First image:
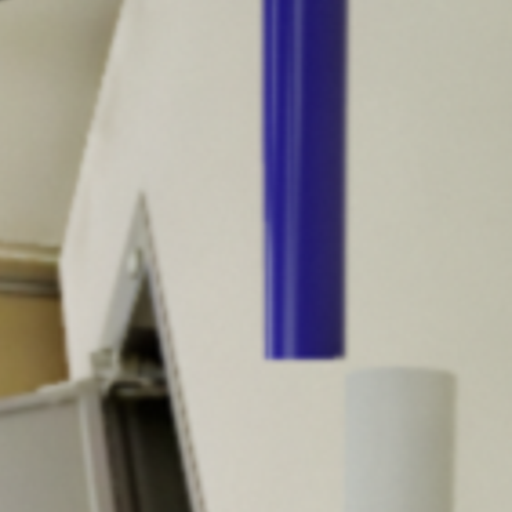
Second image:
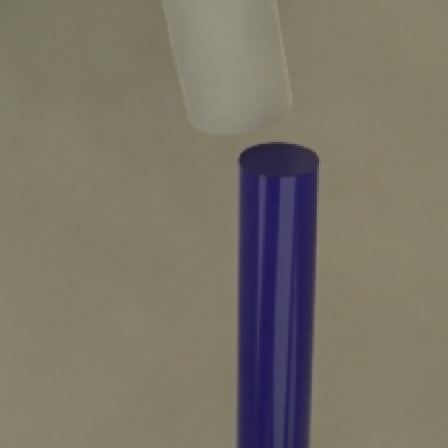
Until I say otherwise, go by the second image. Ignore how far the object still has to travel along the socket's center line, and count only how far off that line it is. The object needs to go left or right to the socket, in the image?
Left

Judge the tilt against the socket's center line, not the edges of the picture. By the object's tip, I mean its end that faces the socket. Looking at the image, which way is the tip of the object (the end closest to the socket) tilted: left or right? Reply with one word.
right

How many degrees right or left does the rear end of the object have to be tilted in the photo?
10.6° right.

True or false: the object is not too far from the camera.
True

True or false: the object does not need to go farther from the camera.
False

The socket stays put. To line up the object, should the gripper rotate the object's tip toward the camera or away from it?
Rotate the tip 4.1° toward the camera.
